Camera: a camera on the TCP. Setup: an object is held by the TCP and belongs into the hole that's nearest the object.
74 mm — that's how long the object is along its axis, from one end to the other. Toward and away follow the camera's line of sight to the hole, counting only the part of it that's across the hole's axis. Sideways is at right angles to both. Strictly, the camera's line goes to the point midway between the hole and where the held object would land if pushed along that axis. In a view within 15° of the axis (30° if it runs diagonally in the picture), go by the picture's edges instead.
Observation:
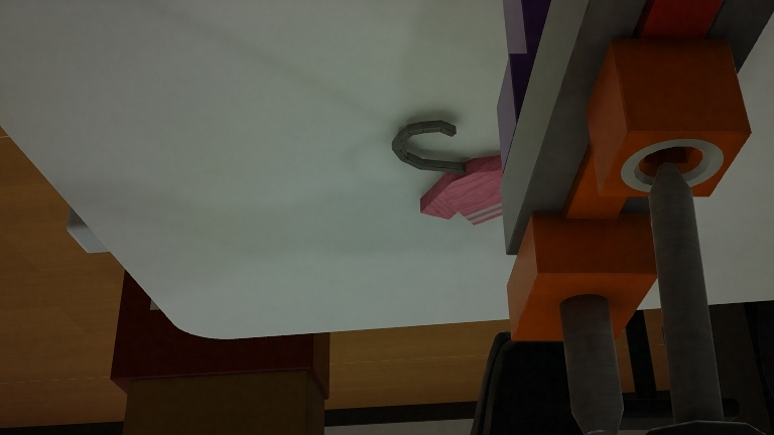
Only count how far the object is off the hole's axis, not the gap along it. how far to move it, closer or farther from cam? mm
farther, 5 mm
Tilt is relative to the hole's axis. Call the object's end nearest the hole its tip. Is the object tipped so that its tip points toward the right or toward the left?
Its tip points toward the right.
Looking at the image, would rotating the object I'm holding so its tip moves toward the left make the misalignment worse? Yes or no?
No
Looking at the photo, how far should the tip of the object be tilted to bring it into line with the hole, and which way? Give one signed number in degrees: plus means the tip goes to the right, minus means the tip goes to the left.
-3°
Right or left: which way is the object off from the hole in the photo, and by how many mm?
Left, 1 mm
